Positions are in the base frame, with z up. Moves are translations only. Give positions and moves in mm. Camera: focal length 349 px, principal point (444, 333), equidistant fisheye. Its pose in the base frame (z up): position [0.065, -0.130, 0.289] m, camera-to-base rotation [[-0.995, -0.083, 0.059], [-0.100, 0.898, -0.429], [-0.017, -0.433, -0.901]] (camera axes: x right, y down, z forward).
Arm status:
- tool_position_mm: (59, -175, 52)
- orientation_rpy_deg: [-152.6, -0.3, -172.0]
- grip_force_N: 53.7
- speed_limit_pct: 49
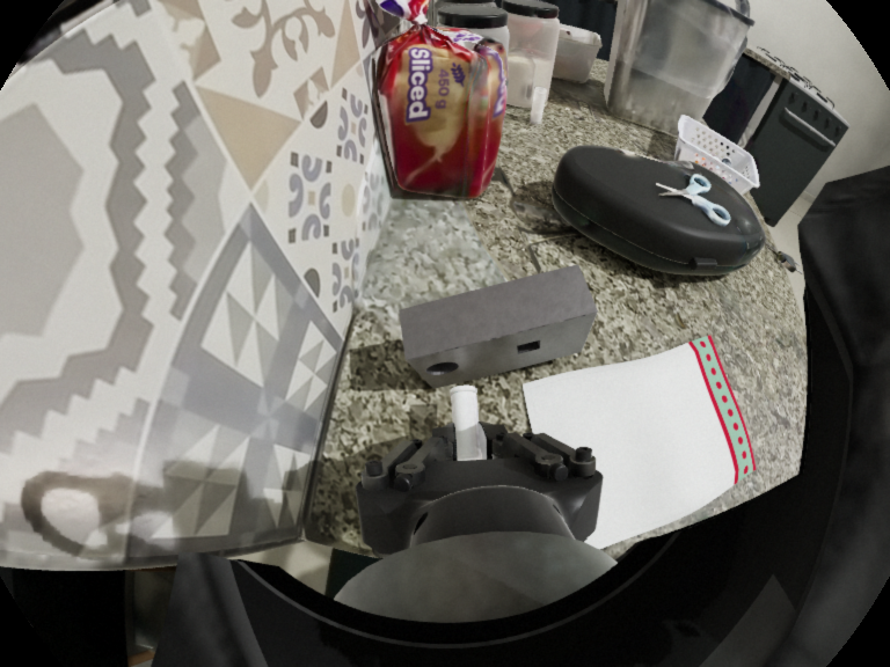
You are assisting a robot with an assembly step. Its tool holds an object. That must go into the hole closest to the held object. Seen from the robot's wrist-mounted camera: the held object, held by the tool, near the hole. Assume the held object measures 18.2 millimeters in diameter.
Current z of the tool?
52 mm
